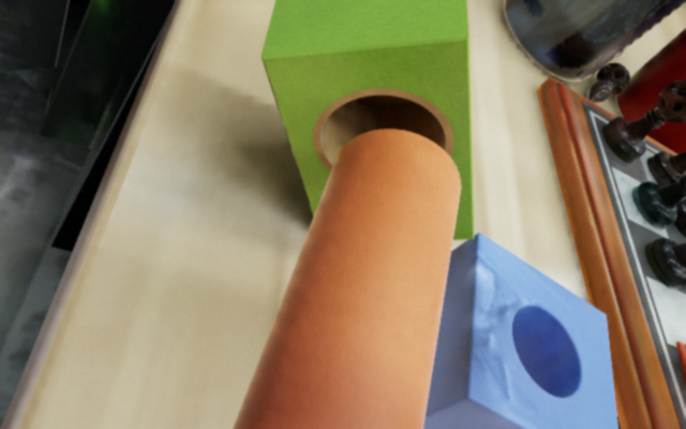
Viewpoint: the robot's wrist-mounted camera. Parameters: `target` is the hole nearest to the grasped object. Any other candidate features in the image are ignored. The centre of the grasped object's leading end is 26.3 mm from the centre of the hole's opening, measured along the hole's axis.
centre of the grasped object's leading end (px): (396, 180)
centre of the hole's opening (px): (382, 143)
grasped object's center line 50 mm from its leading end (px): (359, 319)
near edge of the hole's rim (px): (384, 95)
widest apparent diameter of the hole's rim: 125 px
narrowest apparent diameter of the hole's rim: 90 px
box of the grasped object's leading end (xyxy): [334, 127, 461, 226]
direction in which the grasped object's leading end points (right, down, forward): [0.23, -0.68, 0.69]
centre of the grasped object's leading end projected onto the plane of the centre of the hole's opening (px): (399, 118)

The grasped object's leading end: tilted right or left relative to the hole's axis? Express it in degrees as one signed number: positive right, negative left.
+9

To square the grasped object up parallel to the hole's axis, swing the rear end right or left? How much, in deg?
right, 9°

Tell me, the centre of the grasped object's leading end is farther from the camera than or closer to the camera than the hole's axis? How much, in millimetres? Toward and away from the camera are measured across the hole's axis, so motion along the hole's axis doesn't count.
closer, 11.5 mm

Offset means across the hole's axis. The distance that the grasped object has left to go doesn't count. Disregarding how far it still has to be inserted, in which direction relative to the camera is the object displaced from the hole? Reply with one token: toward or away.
toward

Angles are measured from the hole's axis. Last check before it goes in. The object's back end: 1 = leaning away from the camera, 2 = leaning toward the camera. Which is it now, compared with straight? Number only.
2

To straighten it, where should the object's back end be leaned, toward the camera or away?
It should be leaned away from the camera.
